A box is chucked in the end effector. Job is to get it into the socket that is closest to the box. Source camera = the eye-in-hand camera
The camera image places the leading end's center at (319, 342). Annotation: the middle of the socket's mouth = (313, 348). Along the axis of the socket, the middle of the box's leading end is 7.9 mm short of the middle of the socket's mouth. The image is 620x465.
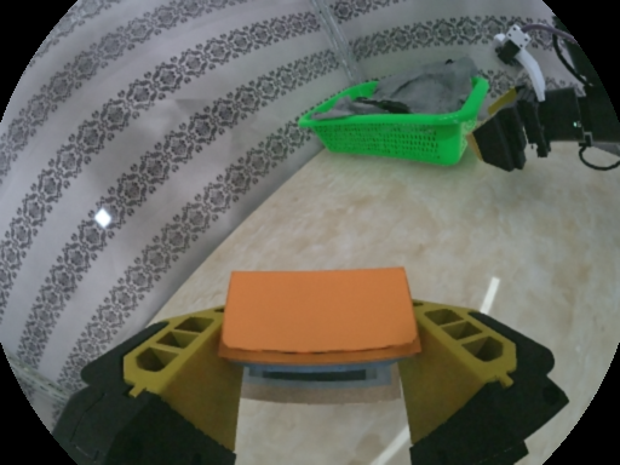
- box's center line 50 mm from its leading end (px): (319, 311)
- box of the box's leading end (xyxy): [255, 310, 383, 370]
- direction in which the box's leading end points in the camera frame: [0.04, 0.63, 0.78]
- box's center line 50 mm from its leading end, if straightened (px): (319, 312)
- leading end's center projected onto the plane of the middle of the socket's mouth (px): (319, 344)

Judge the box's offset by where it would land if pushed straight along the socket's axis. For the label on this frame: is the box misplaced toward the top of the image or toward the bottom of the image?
Top

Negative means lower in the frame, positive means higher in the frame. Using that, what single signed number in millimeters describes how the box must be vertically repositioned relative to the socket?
-2.3 mm

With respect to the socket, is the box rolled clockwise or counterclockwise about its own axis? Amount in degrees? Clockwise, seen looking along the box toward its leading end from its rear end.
counterclockwise, 2°
